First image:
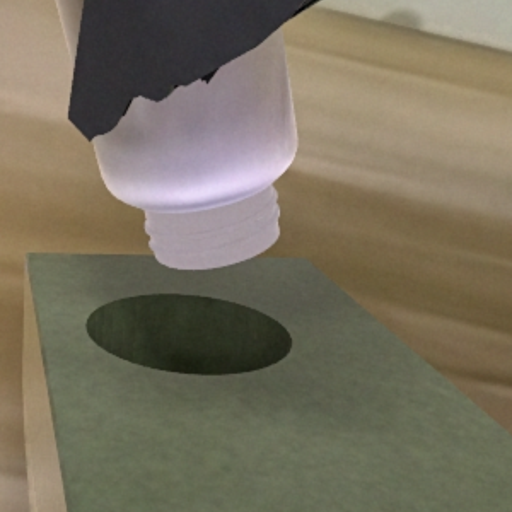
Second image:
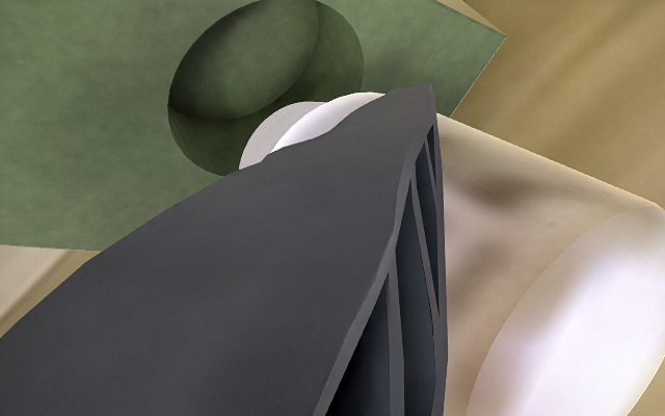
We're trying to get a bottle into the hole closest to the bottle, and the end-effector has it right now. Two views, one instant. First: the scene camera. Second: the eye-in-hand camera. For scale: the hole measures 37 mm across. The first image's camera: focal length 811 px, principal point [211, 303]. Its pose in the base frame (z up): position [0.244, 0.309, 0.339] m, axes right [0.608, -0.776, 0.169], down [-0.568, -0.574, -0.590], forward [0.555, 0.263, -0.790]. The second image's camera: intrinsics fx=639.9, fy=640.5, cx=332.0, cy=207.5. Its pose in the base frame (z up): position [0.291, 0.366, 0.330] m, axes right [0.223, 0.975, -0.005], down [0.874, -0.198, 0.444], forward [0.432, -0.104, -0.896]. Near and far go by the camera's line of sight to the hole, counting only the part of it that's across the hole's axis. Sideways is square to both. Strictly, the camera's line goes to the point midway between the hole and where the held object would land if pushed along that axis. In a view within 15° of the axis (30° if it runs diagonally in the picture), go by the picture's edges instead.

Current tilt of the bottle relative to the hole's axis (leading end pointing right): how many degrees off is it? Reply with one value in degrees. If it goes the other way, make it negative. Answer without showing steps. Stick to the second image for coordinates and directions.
-14
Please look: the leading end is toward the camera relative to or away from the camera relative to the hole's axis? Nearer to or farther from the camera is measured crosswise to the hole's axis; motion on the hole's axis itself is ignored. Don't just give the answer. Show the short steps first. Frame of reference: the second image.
The second image: leading end at [299, 167], hole at [271, 96]
The first image: leading end at [216, 241], hole at [189, 329]
Let g be the gap along the axis, d the offset away from the second image's camera, and s the offset to the right in the second image
s ≈ -2.9 mm
In the second image it looks 11.8 mm out along the axis: 0.65 g + 0.76 d + 0.01 s = 11.8
In the first image it looks 15.7 mm out along the axis: 0.93 g + 0.36 d + 0.11 s = 15.7
Solving: g = 16.7 mm, d = 1.2 mm
Final answer: Away
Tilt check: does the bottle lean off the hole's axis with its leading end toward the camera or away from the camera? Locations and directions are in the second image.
Away
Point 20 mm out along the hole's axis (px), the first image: [200, 222]
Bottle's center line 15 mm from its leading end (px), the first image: [199, 158]
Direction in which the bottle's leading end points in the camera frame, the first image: [0.19, 0.88, 0.45]
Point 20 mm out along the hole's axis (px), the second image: [320, 165]
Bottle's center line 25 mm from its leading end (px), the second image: [395, 231]
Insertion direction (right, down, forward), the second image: [-0.44, -0.65, 0.62]
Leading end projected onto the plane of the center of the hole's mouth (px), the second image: [261, 109]
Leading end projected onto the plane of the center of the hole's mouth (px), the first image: [207, 330]
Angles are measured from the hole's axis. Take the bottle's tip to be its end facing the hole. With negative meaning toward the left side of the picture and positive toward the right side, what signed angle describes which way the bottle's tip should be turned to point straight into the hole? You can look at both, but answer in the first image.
-16°
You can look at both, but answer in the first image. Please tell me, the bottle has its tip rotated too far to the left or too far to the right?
Too far to the right.
